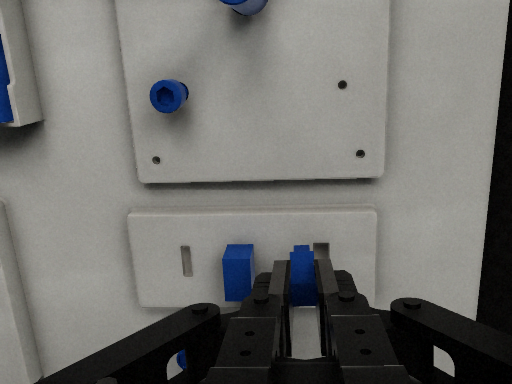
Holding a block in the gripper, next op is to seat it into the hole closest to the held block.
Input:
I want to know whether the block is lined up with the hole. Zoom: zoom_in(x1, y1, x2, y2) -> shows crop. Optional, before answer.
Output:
zoom_in(220, 170, 360, 310)
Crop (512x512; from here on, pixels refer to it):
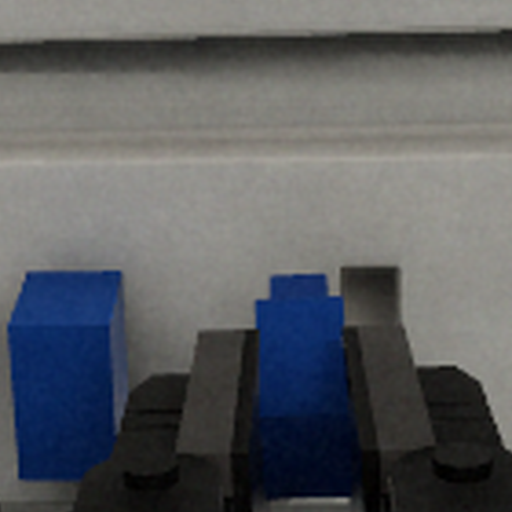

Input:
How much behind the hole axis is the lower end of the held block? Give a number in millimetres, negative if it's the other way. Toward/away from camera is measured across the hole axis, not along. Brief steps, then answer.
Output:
Leading end at (302, 346), hole at (371, 336)
Gap along the axis ≈ 16.1 mm
Pushed straight in, it lands at (301, 289)
Its miss has a component of 50.2 px toward the viewer
Scale that way ≈ 7.16 px/mm
Offset = 50.2 / 7.16 = 7.0 mm
Answer: -7.0

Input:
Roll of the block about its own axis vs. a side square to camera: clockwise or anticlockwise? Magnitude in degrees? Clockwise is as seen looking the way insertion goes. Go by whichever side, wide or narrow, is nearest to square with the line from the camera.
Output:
1 degree anticlockwise

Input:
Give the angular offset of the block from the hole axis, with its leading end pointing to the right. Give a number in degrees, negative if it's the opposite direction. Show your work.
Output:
Leading end at (302, 346)
20 mm back along its center line: (305, 429)
If it were straight, that would be at (303, 431)
The difference has a component of 2.3 px to the right
At about 9.43 px/mm, that's 2.3 / 9.43 = 0.2 mm
Its rear end leans asin(0.2 / 20) = 1° that way, so its leading end points to the left
Answer: -1

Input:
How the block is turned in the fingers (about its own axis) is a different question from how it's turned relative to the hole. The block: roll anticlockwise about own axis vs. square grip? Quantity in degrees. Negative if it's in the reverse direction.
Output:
0

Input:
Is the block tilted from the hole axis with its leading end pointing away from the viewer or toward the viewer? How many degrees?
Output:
0 degrees

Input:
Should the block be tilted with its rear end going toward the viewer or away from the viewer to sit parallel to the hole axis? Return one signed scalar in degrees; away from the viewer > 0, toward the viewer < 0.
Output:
0

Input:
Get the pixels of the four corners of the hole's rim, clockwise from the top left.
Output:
(339, 268), (399, 266), (402, 403), (344, 404)

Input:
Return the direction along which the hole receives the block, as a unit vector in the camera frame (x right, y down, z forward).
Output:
[0.09, -0.30, 0.95]

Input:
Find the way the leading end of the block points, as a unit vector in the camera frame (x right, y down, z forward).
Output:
[0.08, -0.29, 0.95]

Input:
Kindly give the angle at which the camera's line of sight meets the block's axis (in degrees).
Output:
26

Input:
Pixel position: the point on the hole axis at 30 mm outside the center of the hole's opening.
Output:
(384, 457)

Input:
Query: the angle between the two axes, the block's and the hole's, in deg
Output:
1
